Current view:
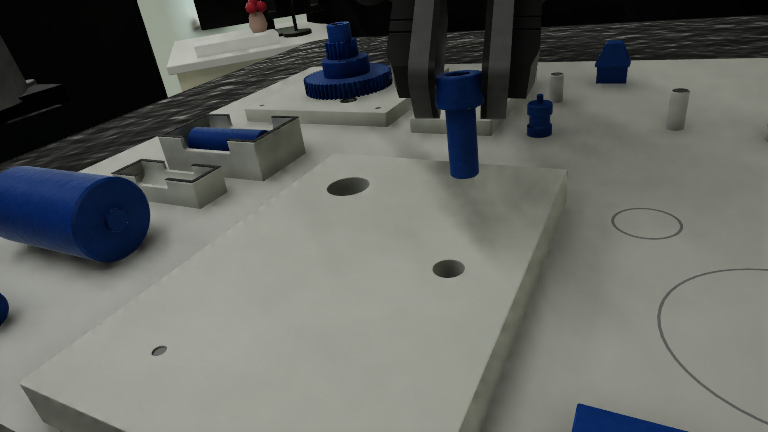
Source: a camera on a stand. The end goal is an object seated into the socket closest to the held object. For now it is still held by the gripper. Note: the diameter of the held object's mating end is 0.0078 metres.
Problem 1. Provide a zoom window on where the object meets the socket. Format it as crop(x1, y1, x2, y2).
crop(280, 30, 560, 310)
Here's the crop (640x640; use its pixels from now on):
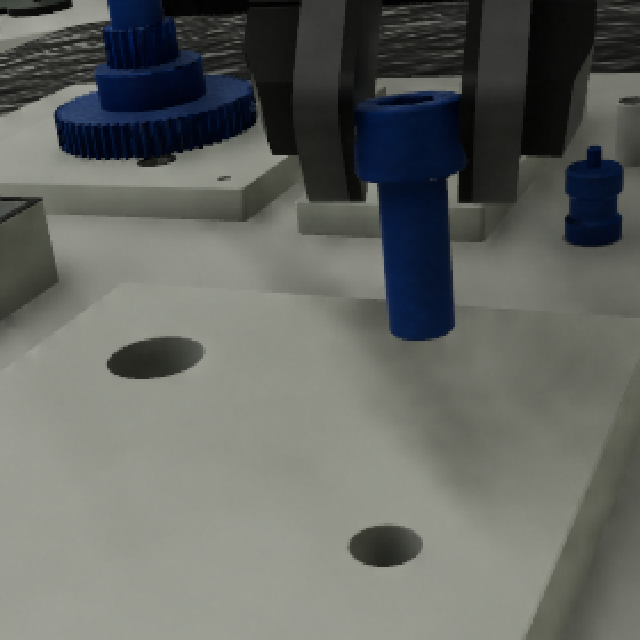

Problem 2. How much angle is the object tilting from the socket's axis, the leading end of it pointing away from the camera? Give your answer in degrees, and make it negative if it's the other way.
-5

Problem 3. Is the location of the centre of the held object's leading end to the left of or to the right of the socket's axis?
right

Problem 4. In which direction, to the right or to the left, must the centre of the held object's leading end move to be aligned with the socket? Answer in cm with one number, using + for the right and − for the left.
-0.6

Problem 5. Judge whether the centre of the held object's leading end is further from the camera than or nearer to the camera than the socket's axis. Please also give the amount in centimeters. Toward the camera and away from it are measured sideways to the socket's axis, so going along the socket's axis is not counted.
further, 0.8 cm

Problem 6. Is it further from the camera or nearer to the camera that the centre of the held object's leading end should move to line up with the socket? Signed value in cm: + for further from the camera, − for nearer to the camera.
-0.8
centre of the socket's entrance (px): (385, 544)
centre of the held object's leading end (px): (422, 330)
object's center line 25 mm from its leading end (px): (407, 116)
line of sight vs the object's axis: 71°
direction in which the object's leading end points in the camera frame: [0.12, 0.92, 0.38]
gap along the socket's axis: 2.5 cm
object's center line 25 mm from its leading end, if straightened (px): (411, 120)
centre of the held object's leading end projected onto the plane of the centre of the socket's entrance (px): (431, 507)
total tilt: 5°
